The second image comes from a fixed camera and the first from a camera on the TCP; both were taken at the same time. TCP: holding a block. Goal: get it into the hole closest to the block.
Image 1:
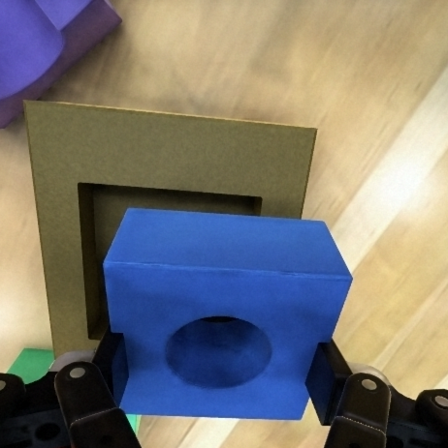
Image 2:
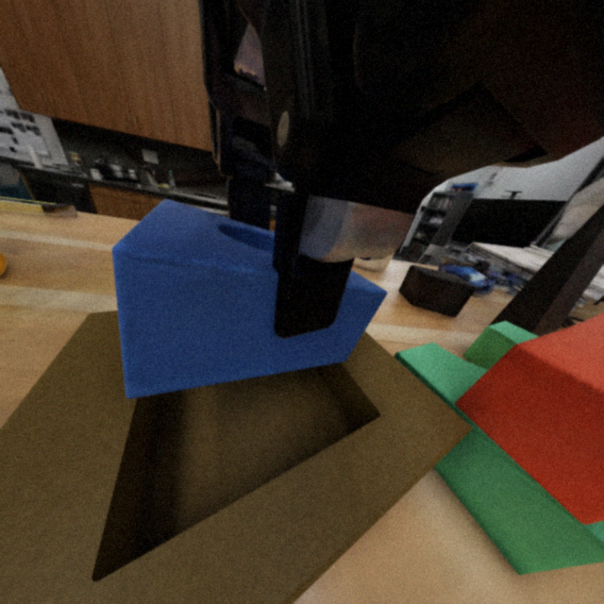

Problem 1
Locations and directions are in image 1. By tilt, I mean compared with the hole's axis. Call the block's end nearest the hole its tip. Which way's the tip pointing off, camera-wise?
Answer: Toward the camera.
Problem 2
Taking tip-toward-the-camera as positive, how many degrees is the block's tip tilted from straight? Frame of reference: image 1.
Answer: 12 degrees
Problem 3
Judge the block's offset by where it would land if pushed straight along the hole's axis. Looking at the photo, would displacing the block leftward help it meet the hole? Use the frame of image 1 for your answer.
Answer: Yes
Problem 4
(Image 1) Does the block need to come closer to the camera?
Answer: Yes.
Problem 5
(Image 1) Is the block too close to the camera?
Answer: No.
